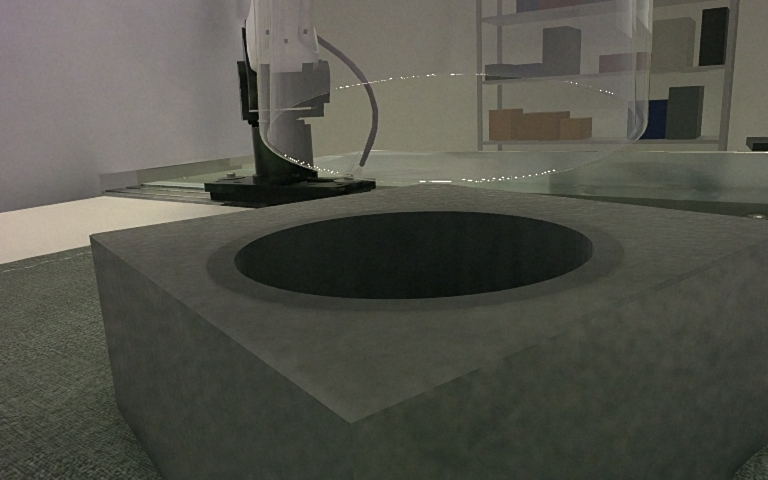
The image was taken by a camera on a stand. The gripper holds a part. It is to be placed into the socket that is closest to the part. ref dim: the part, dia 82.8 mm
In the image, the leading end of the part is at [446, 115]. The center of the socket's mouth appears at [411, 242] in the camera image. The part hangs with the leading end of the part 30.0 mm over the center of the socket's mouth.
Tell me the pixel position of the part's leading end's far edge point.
[441, 75]
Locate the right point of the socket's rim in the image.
[587, 237]
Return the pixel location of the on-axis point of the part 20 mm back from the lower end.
[446, 20]
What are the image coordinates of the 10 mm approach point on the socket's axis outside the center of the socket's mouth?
[409, 202]
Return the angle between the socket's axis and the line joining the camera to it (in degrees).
77°
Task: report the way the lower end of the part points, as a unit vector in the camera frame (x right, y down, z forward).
[0.05, 0.88, 0.46]
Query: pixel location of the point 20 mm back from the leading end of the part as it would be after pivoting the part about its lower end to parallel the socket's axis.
[444, 21]
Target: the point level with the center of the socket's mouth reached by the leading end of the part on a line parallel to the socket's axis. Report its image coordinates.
[449, 244]
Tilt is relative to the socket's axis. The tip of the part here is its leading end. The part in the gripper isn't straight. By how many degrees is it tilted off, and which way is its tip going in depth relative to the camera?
15°, tip away from the camera
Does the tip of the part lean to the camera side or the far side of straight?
It leans to the far side, by 15°.
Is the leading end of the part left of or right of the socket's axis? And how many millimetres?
Right, 9 mm
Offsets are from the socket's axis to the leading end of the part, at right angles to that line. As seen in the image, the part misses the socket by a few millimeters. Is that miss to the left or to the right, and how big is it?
To the right, 9 mm
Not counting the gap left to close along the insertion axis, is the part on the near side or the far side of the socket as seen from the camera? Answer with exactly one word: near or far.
near
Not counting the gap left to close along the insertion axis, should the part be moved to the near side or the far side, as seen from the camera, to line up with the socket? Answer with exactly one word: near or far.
far
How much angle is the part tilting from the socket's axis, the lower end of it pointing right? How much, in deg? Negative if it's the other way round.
0
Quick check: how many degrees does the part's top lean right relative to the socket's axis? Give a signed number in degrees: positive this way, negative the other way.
0
